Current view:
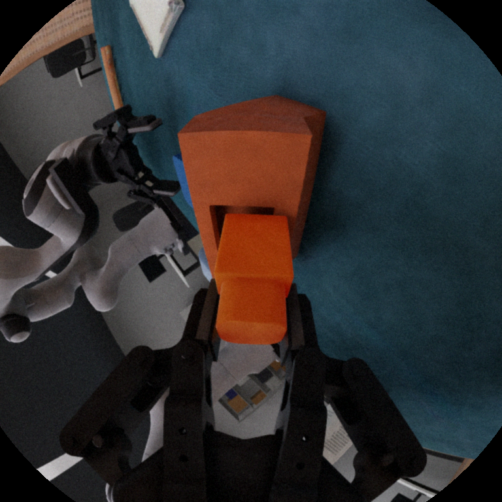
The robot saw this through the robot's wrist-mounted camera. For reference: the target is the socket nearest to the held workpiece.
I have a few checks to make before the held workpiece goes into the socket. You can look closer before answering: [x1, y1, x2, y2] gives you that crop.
[140, 180, 360, 400]
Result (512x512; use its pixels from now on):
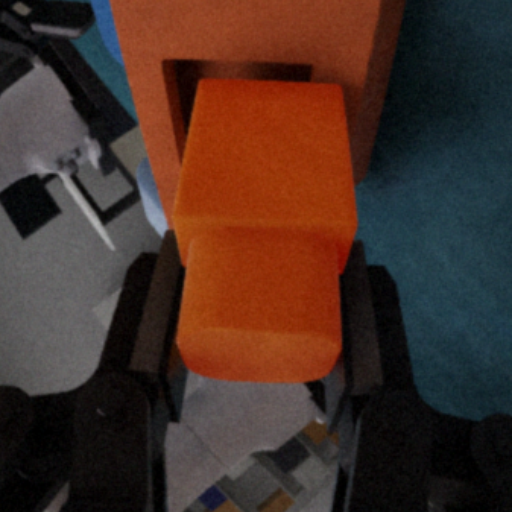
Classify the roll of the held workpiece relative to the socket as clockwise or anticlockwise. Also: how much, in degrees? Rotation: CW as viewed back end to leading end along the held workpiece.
1° clockwise
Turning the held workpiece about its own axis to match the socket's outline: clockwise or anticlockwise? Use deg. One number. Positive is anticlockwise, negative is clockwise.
1
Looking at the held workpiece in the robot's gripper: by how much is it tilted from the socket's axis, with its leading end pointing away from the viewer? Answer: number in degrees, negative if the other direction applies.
4
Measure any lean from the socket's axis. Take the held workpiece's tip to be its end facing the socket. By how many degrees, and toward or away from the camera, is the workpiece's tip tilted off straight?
4 degrees, away from the camera.
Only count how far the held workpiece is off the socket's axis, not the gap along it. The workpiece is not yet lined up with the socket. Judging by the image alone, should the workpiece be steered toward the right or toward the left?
Toward the left
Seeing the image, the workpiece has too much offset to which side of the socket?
The right
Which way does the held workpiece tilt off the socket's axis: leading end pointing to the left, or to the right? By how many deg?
1° left
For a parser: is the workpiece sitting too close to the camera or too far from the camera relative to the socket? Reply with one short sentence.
It is too far from the camera.
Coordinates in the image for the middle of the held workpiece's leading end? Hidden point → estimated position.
(266, 174)
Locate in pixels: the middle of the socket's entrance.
(240, 154)
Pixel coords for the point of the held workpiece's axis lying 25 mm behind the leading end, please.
(263, 253)
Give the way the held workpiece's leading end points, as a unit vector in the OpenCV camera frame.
[0.04, -0.74, 0.67]
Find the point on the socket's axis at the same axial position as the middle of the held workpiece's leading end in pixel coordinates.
(239, 167)
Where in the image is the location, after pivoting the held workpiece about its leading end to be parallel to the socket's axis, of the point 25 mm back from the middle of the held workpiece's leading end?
(260, 257)
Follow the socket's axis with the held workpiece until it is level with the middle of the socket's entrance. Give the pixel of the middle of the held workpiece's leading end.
(267, 161)
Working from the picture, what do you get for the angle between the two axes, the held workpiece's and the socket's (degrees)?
5
